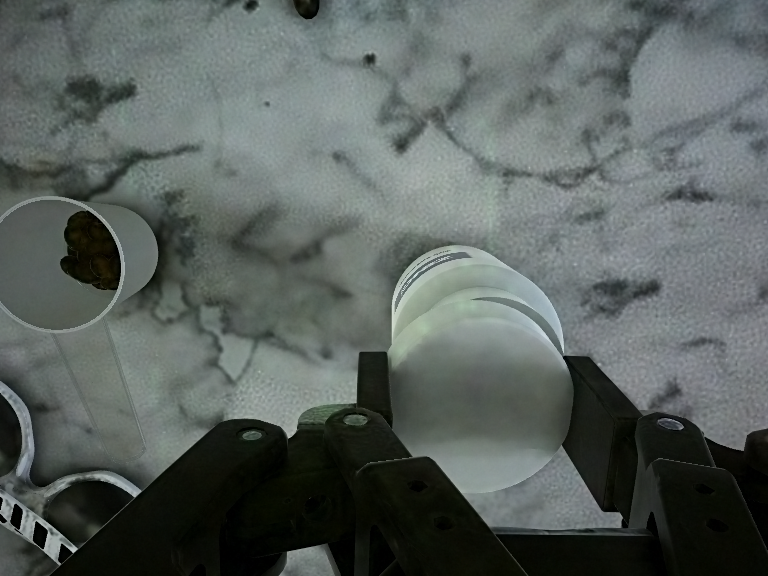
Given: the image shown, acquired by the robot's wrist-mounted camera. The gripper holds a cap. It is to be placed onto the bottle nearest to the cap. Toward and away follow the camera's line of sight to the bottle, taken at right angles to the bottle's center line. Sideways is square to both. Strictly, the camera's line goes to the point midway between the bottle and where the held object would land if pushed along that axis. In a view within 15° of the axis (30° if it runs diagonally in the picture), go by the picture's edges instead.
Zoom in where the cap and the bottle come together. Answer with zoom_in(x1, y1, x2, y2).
zoom_in(370, 250, 690, 570)
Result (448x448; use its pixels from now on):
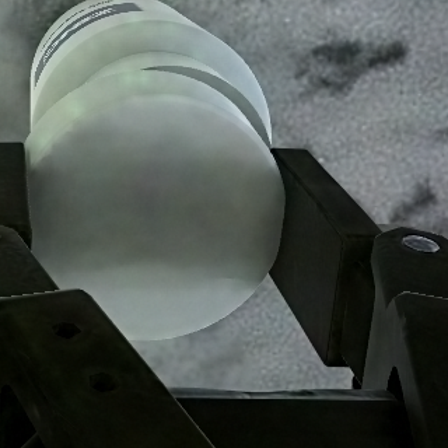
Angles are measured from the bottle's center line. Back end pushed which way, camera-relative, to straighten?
Toward the camera.
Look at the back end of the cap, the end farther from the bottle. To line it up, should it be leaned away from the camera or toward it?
Toward it
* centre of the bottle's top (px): (167, 169)
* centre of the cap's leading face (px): (139, 190)
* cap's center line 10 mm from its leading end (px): (148, 215)
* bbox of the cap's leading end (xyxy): [12, 69, 265, 303]
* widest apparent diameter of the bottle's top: 212 px
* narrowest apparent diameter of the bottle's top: 202 px
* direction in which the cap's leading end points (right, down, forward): [-0.04, -0.28, 0.96]
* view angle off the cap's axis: 26 deg
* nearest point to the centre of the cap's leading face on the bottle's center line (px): (173, 181)
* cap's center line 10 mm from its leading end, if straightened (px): (146, 208)
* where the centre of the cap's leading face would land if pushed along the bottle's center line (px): (134, 178)
